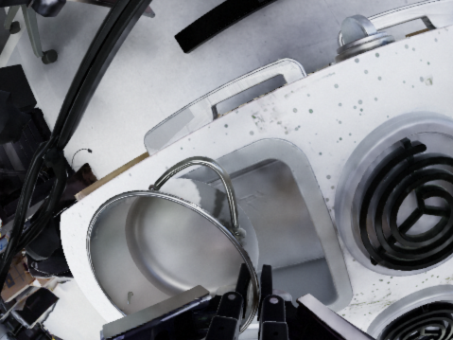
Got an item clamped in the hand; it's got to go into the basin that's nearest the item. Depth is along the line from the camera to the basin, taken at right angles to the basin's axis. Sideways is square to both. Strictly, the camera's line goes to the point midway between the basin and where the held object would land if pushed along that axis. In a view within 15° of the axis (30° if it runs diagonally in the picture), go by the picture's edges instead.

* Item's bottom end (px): [192, 241]
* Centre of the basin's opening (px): [206, 268]
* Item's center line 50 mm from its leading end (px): [168, 274]
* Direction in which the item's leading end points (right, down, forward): [0.26, -0.33, 0.91]
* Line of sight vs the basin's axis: 49°
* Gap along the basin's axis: 11.9 mm
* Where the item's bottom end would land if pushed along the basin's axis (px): [197, 234]
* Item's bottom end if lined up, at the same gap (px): [202, 277]
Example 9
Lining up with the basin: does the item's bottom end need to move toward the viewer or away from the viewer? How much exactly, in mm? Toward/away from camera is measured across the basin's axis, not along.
Away, 34.4 mm
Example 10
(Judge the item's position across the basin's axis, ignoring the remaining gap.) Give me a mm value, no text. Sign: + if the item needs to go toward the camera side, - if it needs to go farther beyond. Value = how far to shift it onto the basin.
-34.4
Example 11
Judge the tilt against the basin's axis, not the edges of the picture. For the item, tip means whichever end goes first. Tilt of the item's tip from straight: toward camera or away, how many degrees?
Away, 9°
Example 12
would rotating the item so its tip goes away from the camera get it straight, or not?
no
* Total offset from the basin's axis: 42.2 mm
